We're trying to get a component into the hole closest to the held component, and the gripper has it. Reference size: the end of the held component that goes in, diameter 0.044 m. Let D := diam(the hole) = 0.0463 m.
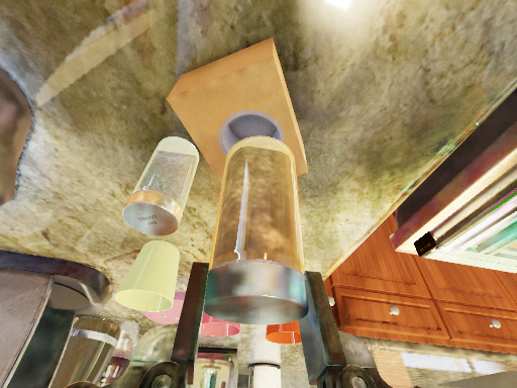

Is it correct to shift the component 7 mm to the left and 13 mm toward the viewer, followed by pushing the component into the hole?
Not yet. That move goes the wrong way. Tilt the component's tail end 4.9° toward the viewer, pivoting on its leading end. Move the component 7 mm to the left and 13 mm away from the viewer. Then slide it straight in.

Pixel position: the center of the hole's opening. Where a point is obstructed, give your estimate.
(251, 141)

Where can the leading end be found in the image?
(260, 161)

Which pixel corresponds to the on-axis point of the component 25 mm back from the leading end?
(259, 190)

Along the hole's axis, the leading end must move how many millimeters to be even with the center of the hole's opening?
42 mm

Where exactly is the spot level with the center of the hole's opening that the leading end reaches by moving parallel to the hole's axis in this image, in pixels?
(261, 127)

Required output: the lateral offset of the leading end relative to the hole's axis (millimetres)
15 mm
